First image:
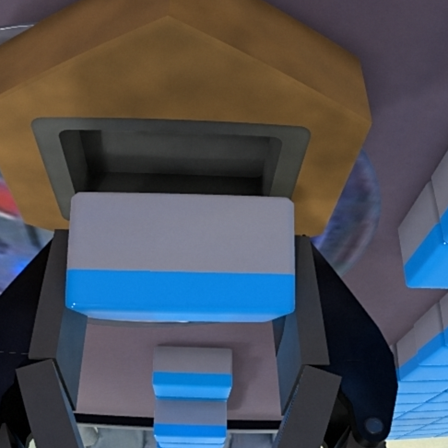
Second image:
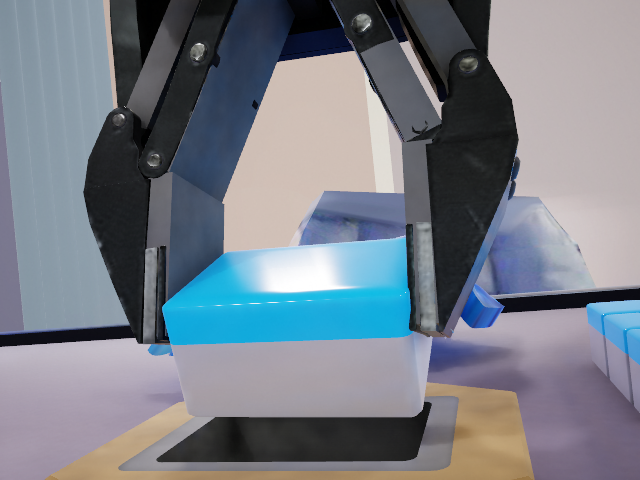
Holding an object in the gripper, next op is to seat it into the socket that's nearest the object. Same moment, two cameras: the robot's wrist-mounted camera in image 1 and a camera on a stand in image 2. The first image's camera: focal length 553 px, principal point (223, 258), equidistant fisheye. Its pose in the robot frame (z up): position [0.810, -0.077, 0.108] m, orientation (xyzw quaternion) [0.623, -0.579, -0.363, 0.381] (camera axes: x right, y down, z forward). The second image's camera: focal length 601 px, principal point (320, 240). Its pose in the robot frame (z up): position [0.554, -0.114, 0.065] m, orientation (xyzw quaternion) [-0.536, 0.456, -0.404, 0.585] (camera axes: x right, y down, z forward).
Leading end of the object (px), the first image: (182, 212)
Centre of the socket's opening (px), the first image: (170, 179)
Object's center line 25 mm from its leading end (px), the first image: (180, 310)
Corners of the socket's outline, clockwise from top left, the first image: (56, 129), (284, 137), (262, 221), (81, 214)
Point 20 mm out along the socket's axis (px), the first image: (165, 244)
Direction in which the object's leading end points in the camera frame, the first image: [0.01, -0.99, 0.17]
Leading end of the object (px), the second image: (317, 375)
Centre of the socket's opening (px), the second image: (304, 429)
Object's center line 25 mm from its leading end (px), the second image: (300, 274)
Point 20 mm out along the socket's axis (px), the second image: (295, 342)
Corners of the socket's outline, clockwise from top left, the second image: (150, 462), (229, 407), (432, 401), (415, 461)
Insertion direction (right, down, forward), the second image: [0.10, 0.99, -0.01]
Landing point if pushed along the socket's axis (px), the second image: (323, 425)
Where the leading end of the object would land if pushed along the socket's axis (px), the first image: (184, 175)
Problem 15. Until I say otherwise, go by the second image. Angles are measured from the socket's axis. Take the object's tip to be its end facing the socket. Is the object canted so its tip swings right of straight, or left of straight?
Right
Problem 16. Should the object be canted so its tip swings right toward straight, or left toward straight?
Left
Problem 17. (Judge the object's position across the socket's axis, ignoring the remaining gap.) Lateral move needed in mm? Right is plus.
-4.3 mm
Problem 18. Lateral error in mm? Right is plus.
4.3 mm
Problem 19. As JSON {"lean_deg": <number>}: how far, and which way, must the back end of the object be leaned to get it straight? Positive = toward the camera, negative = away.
{"lean_deg": -16}
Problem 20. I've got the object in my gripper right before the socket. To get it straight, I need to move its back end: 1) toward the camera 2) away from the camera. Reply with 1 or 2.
2
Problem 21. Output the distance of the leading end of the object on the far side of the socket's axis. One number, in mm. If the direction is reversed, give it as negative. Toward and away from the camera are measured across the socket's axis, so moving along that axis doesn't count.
1.1
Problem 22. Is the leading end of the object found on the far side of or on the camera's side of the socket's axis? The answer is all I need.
Far side
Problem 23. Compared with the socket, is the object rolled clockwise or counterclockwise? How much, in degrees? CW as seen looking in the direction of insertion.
Clockwise, 1°
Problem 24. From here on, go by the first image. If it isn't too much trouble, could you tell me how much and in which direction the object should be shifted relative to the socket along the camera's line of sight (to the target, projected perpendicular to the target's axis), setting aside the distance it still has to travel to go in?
2.5 mm away from the camera
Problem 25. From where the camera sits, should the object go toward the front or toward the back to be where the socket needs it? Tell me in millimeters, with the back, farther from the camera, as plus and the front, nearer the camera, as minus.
+2.5 mm
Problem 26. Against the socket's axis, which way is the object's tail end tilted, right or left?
Right
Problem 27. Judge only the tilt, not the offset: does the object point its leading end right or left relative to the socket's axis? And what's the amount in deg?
Left, 2°
